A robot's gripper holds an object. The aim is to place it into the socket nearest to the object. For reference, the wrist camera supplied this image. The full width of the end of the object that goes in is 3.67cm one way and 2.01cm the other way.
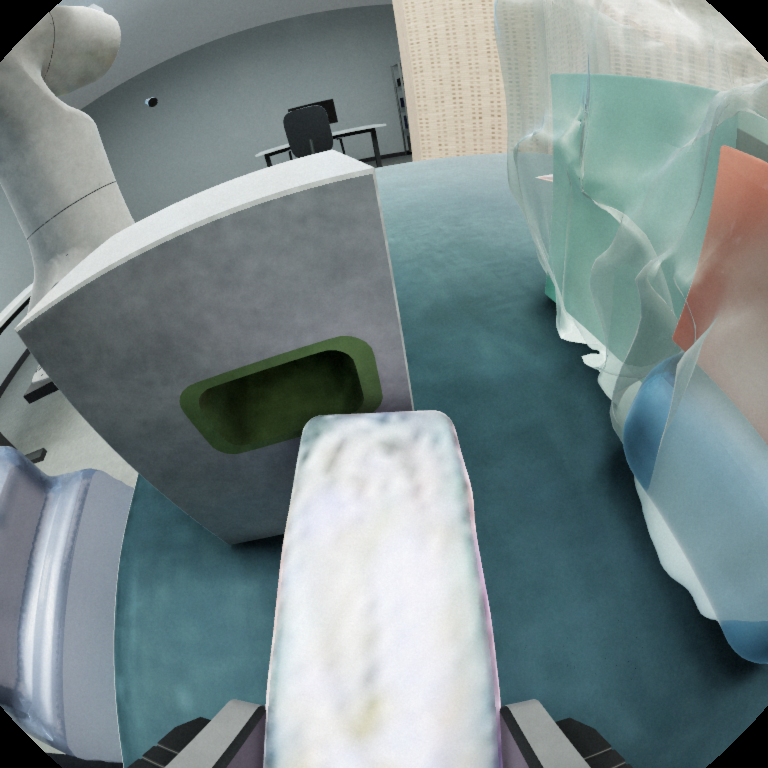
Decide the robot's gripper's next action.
Swing the object's rear end 13 degrees right, pivoting on its leading end. Turn it 7 degrees counterclockwise, as seen from its rear end. Move the object 21.7 mm left and 10.1 mm towards the camera. Then guide it straight in.

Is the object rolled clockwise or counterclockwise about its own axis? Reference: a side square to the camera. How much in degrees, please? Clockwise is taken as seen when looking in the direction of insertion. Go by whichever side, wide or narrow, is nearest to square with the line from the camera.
2 degrees counterclockwise

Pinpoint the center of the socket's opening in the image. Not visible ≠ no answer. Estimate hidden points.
[282, 402]

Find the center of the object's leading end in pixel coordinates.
[379, 430]

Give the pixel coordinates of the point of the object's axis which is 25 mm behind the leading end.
[381, 525]

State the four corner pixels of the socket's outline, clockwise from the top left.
[189, 394], [349, 343], [368, 409], [231, 449]

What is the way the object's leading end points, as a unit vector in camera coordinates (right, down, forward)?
[-0.02, -0.69, 0.72]

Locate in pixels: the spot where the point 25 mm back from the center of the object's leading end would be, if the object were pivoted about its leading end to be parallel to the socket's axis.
[409, 520]

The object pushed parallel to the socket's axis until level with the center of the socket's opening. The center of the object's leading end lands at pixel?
[374, 414]

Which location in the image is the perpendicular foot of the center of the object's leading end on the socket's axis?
[282, 419]
